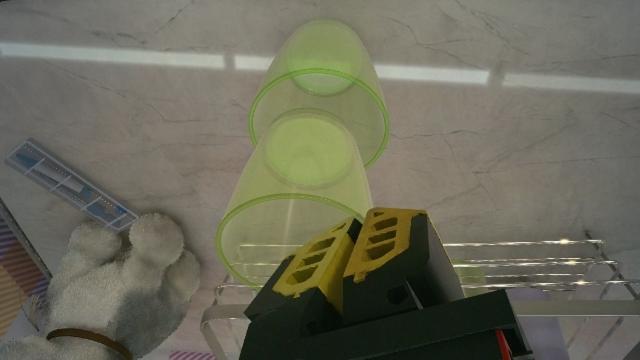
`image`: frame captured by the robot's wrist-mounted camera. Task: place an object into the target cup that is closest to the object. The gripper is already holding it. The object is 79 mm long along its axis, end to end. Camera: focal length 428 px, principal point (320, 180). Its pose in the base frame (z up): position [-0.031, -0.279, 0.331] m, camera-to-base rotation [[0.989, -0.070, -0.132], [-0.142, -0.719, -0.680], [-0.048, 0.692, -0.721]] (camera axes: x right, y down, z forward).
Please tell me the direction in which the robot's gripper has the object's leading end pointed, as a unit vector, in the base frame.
[0.00, -0.03, -1.00]
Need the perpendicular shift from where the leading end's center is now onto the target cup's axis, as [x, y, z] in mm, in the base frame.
[5.1, 2.1, 0.0]
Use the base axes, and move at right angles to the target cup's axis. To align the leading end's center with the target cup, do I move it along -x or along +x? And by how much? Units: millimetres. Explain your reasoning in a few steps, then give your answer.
Move right ≈ 4.5 mm, along [0.97, -0.22, 0.00]
Move to the far side ≈ -3.2 mm, along [-0.22, -0.97, 0.00]
x: 4.5 × 0.97 + -3.2 × -0.22 = 5.1 mm
So: +x, 5.1 mm
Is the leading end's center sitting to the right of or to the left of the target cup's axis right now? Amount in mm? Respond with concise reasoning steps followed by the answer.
Leading end at (309, 145), target cup at (318, 132)
Gap along the axis ≈ 8.7 mm
Pushed straight in, it lands at (310, 136)
Its miss has a component of 7.6 px left
Scale that way ≈ 1.69 px/mm
Offset = 7.6 / 1.69 = 4.5 mm
So: Left, 4.5 mm
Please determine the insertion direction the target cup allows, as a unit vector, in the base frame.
[0.00, 0.00, -1.00]
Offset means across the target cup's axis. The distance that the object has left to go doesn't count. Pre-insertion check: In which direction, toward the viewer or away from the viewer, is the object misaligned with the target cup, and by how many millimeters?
Away from the viewer, 3.2 mm
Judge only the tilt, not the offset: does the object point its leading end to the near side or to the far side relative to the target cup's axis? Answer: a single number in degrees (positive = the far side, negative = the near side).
2
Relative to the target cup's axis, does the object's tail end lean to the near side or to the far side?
Near side
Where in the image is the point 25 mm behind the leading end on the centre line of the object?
(306, 174)
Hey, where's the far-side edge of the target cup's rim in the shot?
(313, 180)
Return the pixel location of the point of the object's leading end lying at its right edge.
(355, 149)
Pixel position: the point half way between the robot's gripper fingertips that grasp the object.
(369, 220)
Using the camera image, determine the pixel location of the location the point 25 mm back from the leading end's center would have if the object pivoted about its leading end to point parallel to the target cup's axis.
(306, 174)
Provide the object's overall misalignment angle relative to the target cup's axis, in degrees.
2°
